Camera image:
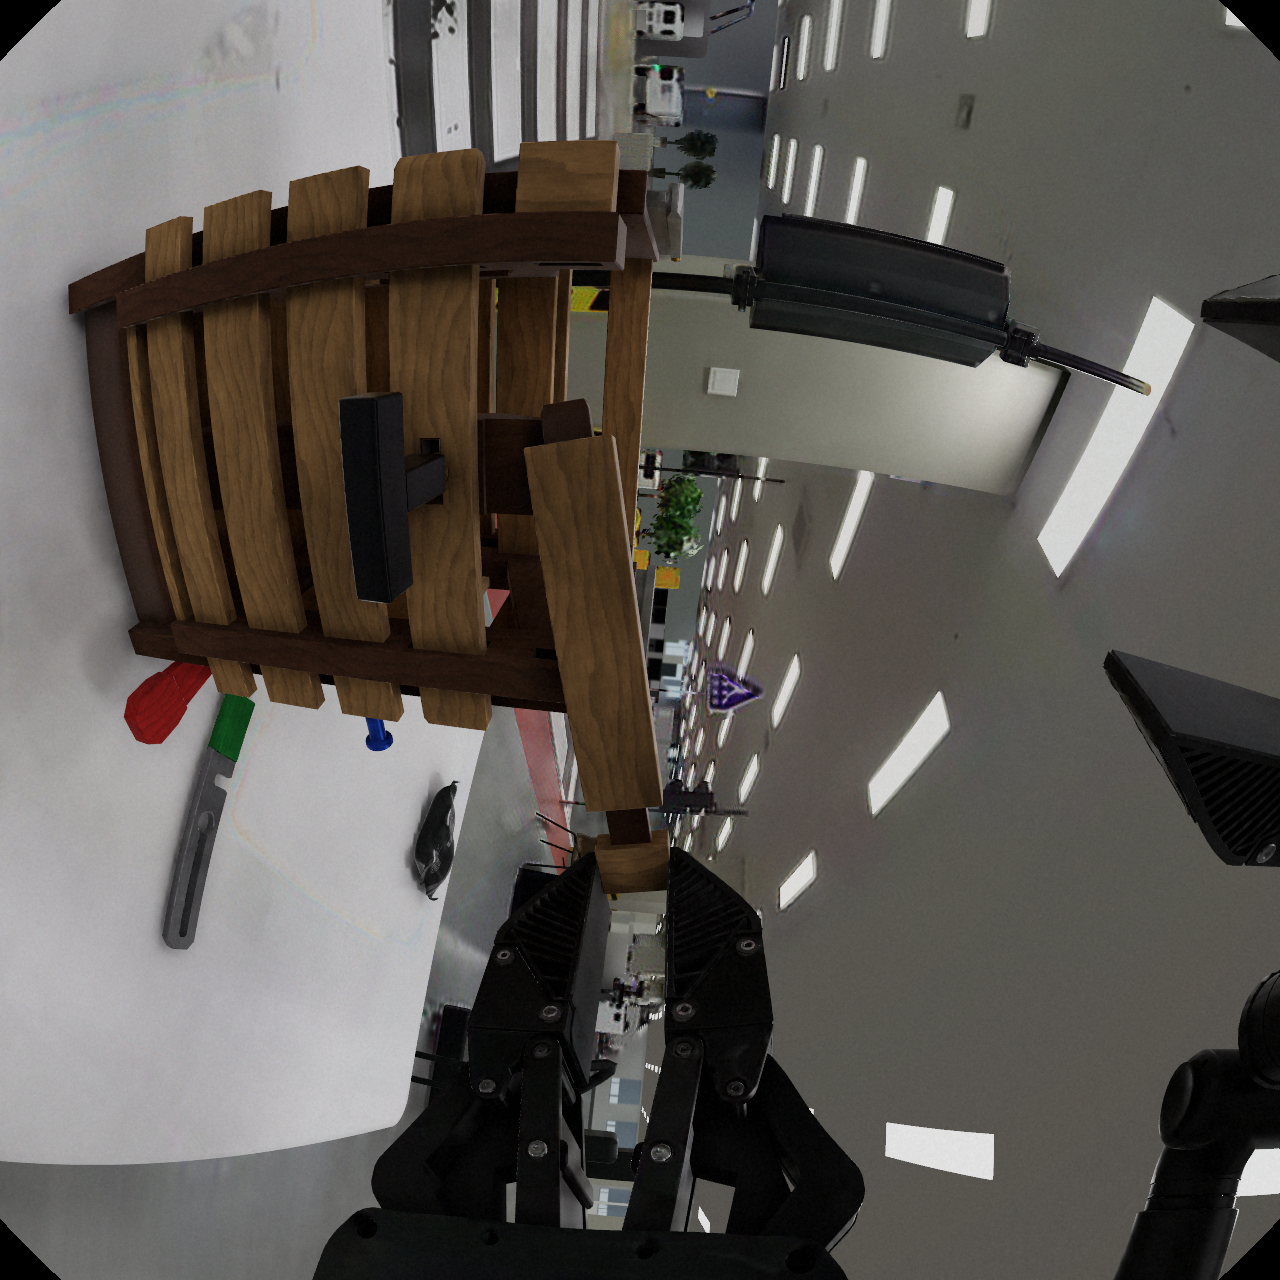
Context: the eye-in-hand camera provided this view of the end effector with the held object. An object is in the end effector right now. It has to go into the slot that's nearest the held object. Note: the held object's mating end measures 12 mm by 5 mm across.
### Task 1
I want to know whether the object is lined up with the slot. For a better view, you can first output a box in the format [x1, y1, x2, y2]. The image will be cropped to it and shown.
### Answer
[340, 200, 730, 590]
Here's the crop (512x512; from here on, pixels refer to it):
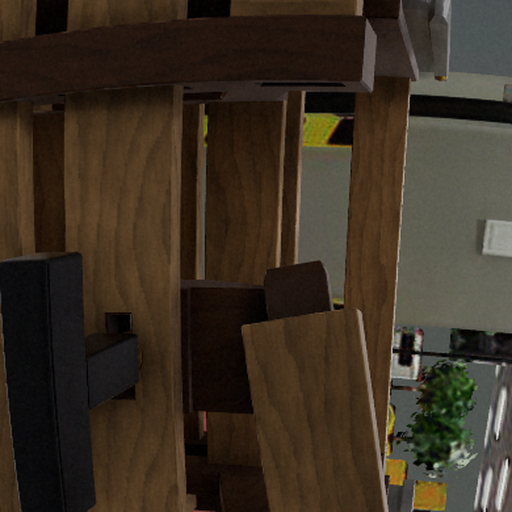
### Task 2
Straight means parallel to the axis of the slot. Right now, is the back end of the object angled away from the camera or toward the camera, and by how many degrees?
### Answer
Toward the camera, 15 degrees
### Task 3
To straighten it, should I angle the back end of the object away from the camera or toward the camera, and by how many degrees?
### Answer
Away from the camera, 15 degrees
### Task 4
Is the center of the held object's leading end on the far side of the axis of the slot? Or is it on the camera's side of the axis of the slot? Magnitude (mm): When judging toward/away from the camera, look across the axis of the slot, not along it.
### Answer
Hard to tell from this view: somewhere between 2 mm to the camera's side and 9 mm to the far side. A closer look or another angle would help.
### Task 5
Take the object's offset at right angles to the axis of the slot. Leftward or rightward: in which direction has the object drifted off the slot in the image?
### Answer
Rightward
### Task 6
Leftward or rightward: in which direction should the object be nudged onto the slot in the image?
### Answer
Leftward
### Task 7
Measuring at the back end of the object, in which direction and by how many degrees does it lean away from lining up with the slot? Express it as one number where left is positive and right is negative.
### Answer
-9°
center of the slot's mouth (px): (299, 84)
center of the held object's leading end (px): (294, 265)
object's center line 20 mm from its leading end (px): (308, 367)
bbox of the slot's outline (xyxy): [255, 82, 342, 86]
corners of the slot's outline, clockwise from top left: (255, 82), (338, 83), (342, 86), (263, 85)
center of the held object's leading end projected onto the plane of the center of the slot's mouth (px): (302, 86)
